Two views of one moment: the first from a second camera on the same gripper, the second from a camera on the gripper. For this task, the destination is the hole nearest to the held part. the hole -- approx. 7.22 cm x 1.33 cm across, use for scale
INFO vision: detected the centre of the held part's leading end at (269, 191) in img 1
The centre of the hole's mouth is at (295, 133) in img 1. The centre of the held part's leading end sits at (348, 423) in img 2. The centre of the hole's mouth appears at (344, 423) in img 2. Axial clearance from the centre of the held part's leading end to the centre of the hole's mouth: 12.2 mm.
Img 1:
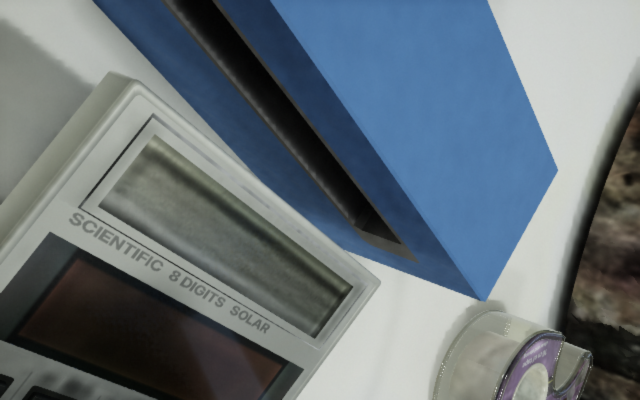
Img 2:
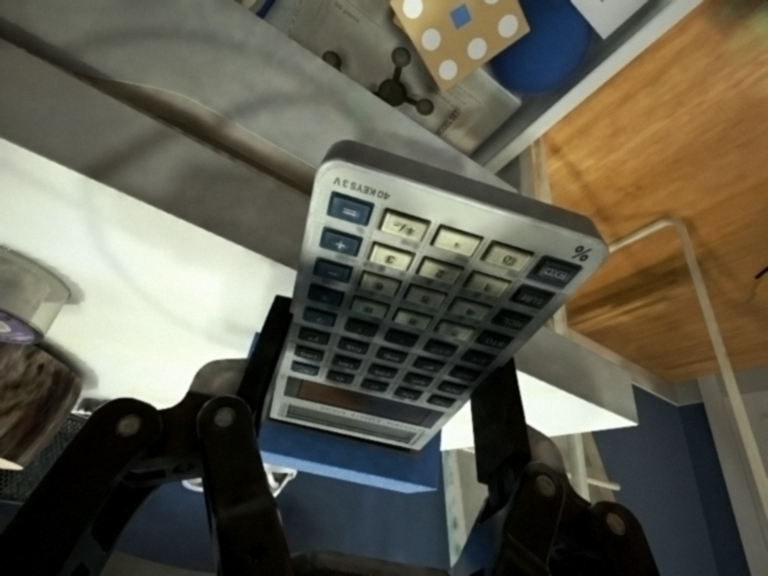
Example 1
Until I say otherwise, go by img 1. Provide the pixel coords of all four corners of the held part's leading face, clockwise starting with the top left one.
(108, 60), (137, 78), (383, 282), (350, 259)

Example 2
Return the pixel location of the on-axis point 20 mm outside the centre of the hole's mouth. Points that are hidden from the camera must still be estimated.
(233, 220)

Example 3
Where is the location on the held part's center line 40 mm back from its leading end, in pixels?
(129, 373)

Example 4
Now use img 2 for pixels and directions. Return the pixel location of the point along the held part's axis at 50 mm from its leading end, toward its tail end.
(377, 370)

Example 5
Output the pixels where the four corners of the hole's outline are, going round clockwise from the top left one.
(275, 391), (412, 426), (409, 452), (267, 419)

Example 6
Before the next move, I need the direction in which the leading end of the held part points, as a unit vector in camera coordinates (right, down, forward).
[-0.28, 0.63, 0.72]

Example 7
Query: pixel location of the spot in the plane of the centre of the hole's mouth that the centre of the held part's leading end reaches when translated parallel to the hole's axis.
(341, 427)

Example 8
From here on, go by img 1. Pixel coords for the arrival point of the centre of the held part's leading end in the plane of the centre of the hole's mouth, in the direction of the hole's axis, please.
(306, 138)

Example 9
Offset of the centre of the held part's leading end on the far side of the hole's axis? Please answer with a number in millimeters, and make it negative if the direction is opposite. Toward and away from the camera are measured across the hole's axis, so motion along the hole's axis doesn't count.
-1

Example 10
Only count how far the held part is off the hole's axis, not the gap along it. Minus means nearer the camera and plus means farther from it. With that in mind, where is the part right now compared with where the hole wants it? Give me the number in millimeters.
-1 mm

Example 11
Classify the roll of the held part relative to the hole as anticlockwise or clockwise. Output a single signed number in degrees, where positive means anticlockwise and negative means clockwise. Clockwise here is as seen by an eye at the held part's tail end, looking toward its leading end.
-1

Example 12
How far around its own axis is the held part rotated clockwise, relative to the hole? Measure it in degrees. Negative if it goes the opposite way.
1

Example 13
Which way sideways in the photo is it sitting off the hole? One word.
right

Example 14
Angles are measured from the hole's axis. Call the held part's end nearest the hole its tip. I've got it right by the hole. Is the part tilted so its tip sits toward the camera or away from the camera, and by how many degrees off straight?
Tip toward the camera, 12°

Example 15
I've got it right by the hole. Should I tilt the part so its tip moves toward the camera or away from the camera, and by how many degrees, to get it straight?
Tip away from the camera, 12°

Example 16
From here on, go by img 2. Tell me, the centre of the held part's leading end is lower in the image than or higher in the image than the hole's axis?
Lower
